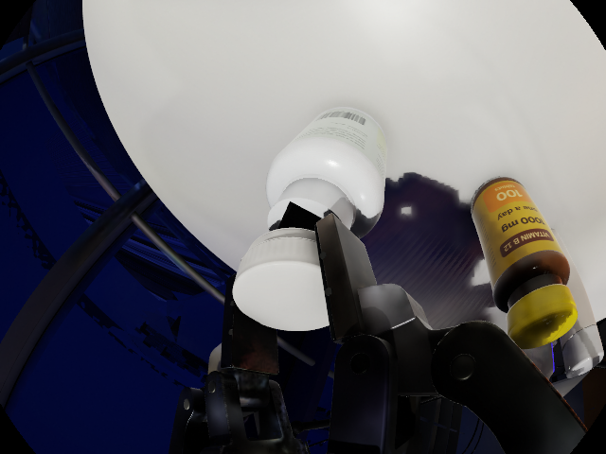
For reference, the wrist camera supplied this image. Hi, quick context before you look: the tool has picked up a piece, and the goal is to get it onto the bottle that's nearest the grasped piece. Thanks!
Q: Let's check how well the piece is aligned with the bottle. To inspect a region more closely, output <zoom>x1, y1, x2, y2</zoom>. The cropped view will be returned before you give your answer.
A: <zoom>220, 130, 410, 320</zoom>
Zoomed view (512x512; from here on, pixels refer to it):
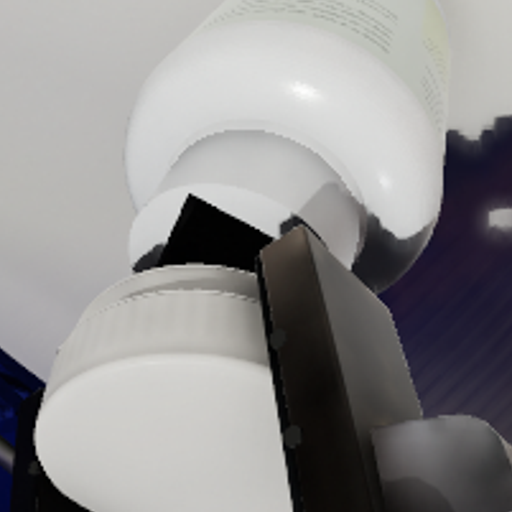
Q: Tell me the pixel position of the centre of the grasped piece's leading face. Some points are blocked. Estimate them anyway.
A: (201, 368)
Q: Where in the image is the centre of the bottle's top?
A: (231, 278)
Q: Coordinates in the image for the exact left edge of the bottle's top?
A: (129, 231)
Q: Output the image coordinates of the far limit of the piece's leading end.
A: (171, 441)
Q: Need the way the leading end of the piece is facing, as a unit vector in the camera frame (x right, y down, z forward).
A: [0.03, -0.61, 0.79]
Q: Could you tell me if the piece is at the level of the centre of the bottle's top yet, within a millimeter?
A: No
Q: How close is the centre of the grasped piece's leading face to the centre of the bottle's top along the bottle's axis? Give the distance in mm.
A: 12 mm
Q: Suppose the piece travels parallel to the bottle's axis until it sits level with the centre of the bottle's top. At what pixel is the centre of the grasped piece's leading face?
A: (227, 310)
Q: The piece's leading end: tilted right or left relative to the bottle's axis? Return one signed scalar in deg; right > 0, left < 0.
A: -14
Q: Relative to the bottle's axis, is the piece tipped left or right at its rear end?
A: Right
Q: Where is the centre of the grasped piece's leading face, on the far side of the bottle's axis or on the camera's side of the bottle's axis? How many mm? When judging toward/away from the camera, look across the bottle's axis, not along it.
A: 7 mm to the far side
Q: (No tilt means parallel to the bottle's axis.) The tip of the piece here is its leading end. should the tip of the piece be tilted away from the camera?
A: no
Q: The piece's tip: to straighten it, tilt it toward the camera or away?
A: Toward, by 9°.
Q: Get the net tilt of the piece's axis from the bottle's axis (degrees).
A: 17
